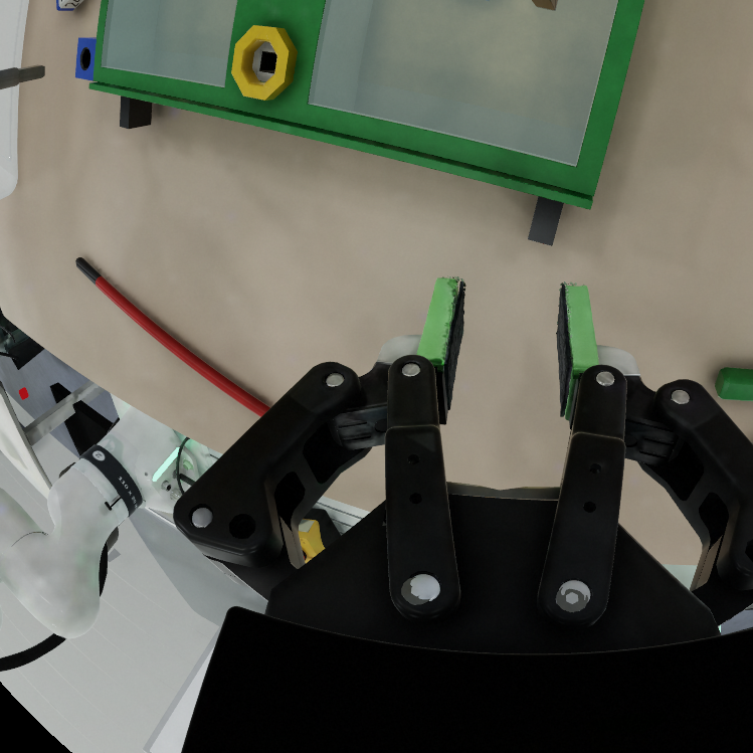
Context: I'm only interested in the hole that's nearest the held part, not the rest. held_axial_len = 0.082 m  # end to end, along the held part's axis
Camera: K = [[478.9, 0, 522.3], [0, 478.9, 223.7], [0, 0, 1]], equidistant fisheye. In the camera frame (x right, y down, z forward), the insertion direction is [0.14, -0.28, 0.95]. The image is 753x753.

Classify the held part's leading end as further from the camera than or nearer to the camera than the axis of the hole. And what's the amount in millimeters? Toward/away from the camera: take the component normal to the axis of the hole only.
1.0 mm further
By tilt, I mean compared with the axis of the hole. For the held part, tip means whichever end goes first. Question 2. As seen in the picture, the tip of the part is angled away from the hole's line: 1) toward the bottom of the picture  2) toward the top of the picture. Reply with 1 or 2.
2
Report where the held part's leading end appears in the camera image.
[43, 70]
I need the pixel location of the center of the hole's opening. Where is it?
[85, 58]
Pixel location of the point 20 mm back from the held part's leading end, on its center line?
[18, 75]
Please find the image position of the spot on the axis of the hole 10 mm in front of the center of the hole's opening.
[73, 59]
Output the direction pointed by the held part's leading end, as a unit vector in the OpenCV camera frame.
[0.16, -0.35, 0.92]
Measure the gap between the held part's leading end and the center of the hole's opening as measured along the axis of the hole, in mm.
34.9
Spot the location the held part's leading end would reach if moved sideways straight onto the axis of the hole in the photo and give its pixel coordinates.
[44, 62]
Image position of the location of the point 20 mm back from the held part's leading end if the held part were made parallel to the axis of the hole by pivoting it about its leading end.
[18, 73]
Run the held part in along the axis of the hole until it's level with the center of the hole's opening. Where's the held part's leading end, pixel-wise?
[84, 66]
